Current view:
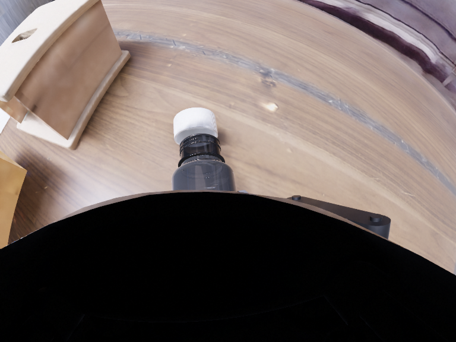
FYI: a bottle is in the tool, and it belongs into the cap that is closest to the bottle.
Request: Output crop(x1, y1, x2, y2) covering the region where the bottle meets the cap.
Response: crop(140, 100, 260, 220)
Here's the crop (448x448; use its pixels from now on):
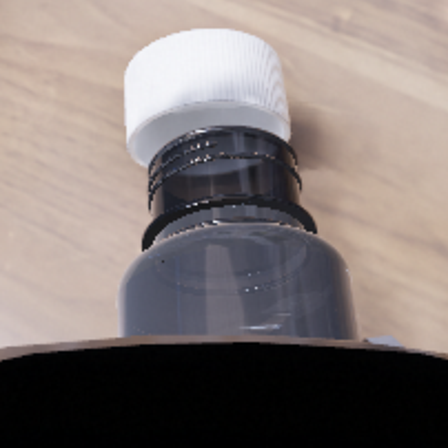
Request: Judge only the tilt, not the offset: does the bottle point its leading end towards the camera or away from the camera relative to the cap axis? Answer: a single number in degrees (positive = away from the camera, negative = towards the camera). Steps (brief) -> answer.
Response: Leading end at (222, 167)
30 mm back along its center line: (234, 294)
If it were straight, that would be at (237, 300)
The difference has a component of 5.7 px towards the camera
At about 1.35 px/mm, that's 5.7 / 1.35 = 4.2 mm
Its rear end leans asin(4.2 / 30) = 8° that way, so its leading end points away from the camera
=> 8
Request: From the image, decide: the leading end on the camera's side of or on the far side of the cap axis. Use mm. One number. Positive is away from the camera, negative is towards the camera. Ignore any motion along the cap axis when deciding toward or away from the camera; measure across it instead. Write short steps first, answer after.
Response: Leading end at (222, 167), cap at (209, 141)
Gap along the axis ≈ 7.8 mm
Pushed straight in, it lands at (219, 136)
Its miss has a component of 4.5 px towards the camera
Scale that way ≈ 2.09 px/mm
Offset = 4.5 / 2.09 = 2.2 mm
=> -2.2
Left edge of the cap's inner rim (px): (133, 150)
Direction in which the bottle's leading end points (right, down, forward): [-0.14, -0.89, 0.43]
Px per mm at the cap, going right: 4.5
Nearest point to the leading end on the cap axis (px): (212, 173)
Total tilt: 8°
